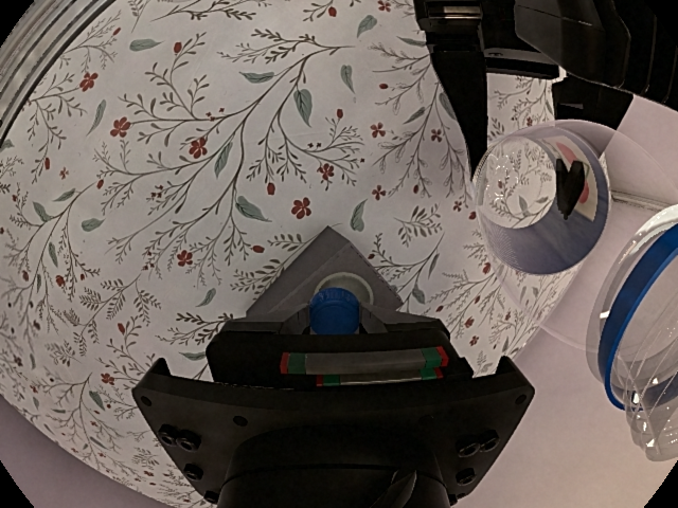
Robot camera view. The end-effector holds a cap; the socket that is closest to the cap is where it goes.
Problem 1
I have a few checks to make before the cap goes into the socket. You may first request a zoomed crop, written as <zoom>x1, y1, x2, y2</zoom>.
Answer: <zoom>250, 230, 370, 350</zoom>
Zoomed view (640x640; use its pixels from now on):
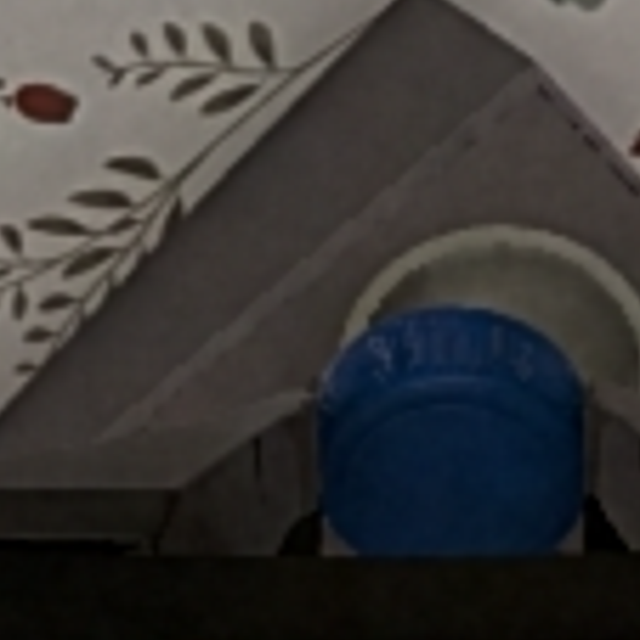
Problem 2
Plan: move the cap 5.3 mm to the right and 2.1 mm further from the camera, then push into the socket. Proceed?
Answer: No. Tilt the cap's tail end 9° nearer to the camera, pivoting on its leading end. Then make that move, and push it straight in.
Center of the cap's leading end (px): (452, 419)
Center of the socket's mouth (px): (499, 376)
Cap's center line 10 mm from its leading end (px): (451, 475)
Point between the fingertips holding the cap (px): (448, 450)
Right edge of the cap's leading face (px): (589, 420)
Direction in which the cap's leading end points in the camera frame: [0.00, -0.42, 0.91]
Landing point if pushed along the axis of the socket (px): (455, 359)
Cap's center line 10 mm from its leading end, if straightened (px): (450, 462)
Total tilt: 9°
